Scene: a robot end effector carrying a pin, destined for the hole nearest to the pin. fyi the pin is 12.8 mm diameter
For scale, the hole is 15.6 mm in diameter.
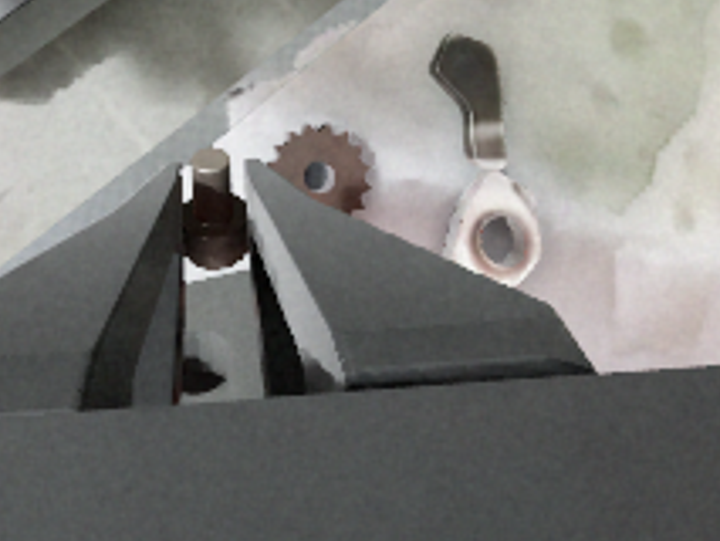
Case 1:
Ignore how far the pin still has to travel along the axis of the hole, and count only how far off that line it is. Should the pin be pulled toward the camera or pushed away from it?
pushed
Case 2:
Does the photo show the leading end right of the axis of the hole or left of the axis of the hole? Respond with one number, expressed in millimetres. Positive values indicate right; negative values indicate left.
+6
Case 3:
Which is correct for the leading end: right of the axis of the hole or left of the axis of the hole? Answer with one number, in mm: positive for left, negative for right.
-6
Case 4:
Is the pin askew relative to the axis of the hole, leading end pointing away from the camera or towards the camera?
Away
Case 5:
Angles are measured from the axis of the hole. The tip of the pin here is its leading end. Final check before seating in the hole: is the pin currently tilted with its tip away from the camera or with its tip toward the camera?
It is tilted with its tip 4.6° away from the camera.
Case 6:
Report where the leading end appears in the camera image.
[216, 244]
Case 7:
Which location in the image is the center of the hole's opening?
[197, 360]
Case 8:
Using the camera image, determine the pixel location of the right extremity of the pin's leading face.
[250, 240]
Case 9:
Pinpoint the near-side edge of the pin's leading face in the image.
[219, 272]
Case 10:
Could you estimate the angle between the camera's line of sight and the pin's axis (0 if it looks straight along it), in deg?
45.4
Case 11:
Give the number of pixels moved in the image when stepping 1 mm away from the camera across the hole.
4.1
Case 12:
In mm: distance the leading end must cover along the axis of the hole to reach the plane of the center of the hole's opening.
35 mm
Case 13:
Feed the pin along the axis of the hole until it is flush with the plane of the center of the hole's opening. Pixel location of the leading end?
[225, 387]
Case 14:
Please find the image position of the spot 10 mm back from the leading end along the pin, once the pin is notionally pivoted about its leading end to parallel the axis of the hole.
[213, 199]
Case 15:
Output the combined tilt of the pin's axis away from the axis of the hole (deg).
4.6
